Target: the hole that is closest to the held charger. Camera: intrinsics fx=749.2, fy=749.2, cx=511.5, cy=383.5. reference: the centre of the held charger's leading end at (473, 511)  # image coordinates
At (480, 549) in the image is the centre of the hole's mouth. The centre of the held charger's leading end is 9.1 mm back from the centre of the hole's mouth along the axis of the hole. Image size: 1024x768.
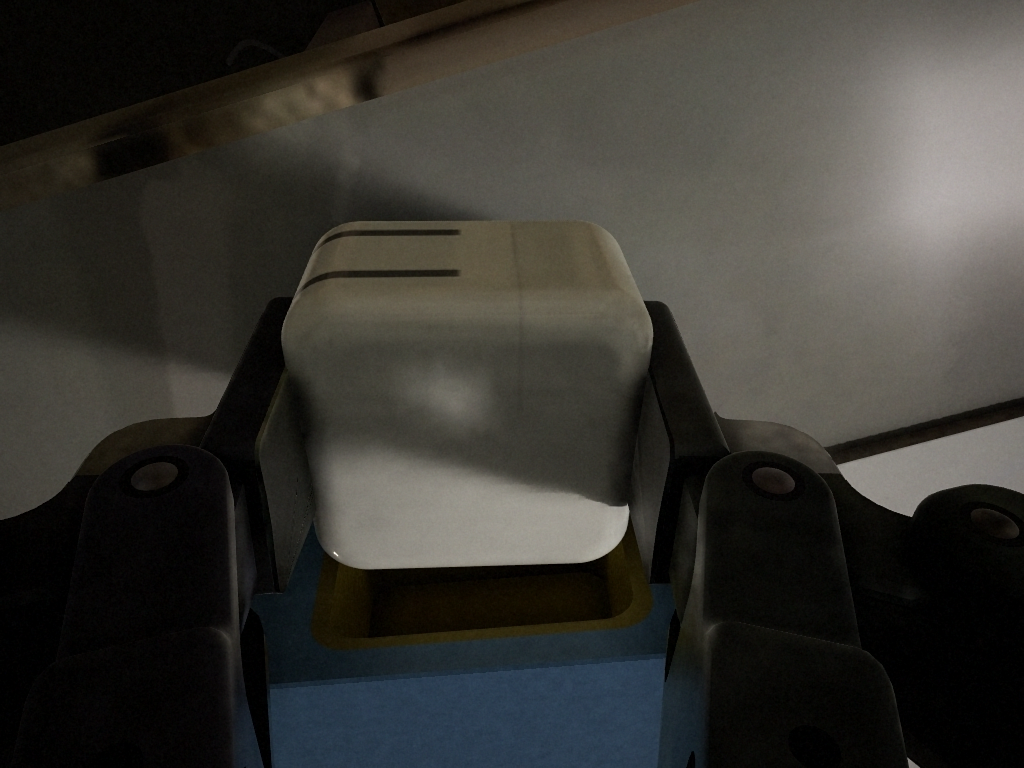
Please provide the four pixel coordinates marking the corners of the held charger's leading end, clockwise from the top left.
(359, 463), (584, 457), (607, 569), (338, 577)
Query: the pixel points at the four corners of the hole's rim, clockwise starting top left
(350, 494), (606, 475), (638, 616), (325, 641)
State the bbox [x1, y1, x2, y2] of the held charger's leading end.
[338, 457, 607, 577]
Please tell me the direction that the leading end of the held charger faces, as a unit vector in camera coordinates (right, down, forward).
[-0.01, 0.83, 0.55]
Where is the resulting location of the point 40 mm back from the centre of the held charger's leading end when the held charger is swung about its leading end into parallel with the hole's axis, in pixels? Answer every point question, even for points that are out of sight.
(447, 294)
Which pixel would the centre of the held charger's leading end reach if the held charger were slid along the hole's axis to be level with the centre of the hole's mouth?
(477, 549)
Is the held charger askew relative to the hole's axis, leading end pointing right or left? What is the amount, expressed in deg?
left, 4°
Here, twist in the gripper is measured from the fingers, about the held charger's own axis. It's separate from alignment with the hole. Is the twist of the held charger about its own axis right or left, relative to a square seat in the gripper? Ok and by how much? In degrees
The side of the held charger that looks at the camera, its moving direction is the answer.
right, 1°
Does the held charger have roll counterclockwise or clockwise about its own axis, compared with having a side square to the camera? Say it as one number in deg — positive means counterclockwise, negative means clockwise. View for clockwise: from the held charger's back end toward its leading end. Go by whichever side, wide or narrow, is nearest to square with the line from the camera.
0
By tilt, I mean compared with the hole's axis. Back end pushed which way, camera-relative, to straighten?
Toward the camera.
